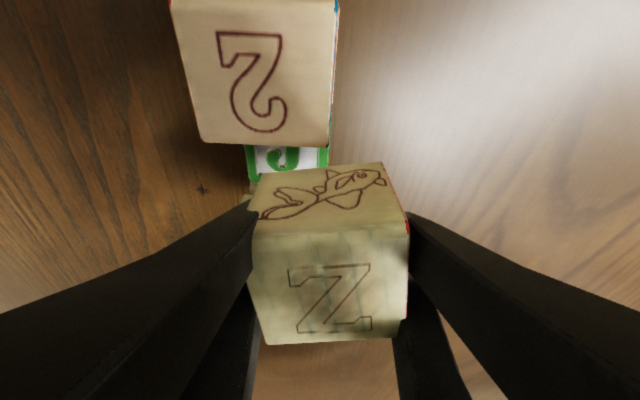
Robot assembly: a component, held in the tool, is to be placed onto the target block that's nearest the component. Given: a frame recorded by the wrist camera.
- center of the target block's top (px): x=286, y=151
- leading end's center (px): x=327, y=214
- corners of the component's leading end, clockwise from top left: x=263, y=170, x=381, y=159, x=382, y=251, x=283, y=258
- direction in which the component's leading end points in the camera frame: [0.02, -0.49, 0.87]
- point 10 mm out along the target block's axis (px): x=283, y=166
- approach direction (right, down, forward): [0.02, -0.63, 0.77]
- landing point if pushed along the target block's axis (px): x=327, y=156

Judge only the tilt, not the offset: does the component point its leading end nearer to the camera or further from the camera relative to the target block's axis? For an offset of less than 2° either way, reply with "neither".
further

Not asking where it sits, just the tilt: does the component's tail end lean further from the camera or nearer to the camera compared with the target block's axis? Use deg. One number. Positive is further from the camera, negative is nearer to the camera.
-10

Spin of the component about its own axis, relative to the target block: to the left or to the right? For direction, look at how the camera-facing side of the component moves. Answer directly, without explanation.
left

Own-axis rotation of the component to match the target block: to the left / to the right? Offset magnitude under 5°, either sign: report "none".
right

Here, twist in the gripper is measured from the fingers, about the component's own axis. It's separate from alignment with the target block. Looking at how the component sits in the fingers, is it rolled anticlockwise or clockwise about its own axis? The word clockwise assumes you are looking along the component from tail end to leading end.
anticlockwise

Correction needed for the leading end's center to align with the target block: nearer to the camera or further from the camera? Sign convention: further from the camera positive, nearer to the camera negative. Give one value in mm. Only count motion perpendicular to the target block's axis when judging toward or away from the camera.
-0.4

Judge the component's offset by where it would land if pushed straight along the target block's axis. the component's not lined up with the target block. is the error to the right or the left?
to the right

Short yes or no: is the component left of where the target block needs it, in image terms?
No
